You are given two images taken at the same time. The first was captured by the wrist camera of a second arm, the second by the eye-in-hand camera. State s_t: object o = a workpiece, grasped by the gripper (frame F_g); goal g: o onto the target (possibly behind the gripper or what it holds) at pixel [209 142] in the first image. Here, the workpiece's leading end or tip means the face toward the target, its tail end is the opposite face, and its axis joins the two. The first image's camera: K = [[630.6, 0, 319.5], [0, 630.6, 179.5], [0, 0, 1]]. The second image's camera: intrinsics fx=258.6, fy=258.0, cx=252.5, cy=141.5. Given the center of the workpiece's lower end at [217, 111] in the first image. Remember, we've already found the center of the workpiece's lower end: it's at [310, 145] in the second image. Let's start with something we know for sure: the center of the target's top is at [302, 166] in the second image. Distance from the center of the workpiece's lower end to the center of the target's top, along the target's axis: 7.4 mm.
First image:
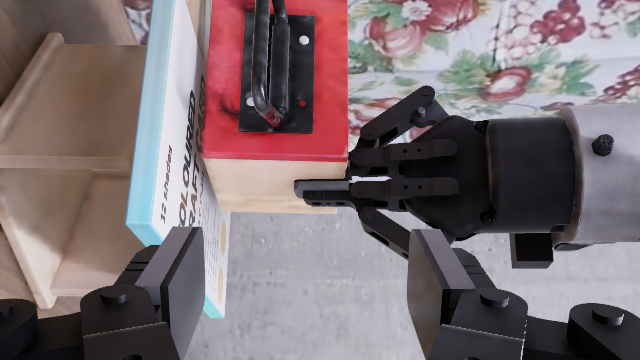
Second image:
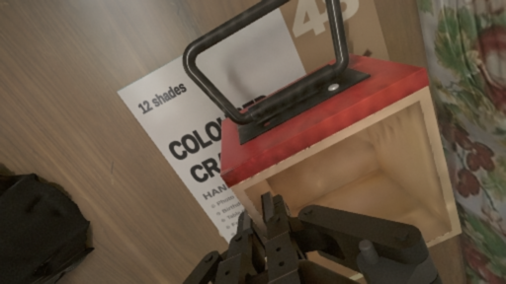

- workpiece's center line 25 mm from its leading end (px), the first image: [252, 112]
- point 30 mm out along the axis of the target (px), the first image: [250, 142]
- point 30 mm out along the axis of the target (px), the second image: [311, 182]
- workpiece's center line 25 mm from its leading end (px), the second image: [319, 158]
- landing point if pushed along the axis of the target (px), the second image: [307, 142]
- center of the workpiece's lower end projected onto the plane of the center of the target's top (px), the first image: [207, 111]

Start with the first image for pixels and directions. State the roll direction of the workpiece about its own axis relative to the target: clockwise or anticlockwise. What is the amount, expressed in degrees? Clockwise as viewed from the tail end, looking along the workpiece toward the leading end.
1 degree anticlockwise

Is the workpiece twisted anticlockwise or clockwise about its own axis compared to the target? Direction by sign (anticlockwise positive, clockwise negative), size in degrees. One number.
1

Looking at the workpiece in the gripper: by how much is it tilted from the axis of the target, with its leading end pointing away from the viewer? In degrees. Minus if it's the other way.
-1

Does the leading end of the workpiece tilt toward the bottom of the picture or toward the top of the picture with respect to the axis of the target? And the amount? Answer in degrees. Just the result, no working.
1 degree up

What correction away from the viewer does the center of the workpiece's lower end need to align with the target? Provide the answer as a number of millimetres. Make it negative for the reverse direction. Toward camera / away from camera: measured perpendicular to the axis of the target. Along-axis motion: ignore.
12

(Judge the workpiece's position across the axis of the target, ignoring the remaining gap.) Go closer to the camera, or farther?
Farther.

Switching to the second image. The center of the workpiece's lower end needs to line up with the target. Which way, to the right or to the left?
left

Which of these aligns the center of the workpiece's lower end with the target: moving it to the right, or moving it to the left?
left
